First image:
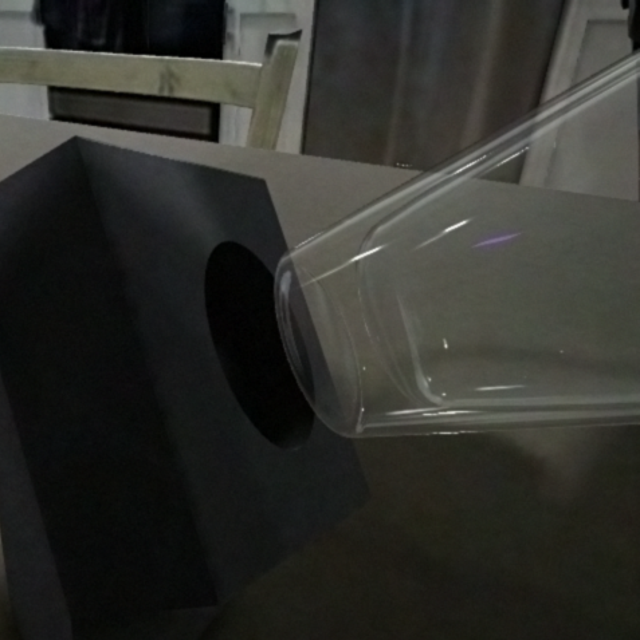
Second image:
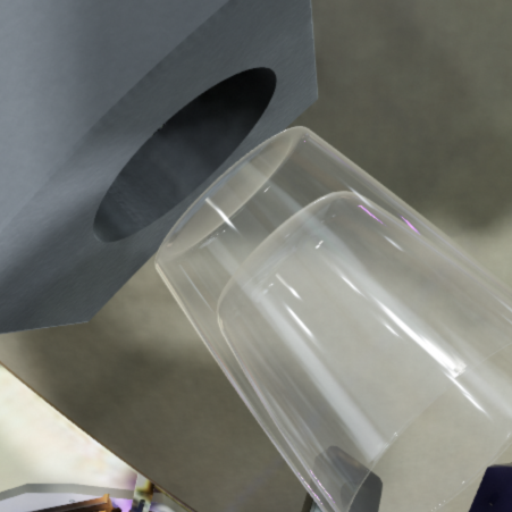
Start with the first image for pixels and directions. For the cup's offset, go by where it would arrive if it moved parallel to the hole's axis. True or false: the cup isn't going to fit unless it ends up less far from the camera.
True
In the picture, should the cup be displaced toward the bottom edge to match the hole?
No
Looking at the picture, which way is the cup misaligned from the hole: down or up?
Down
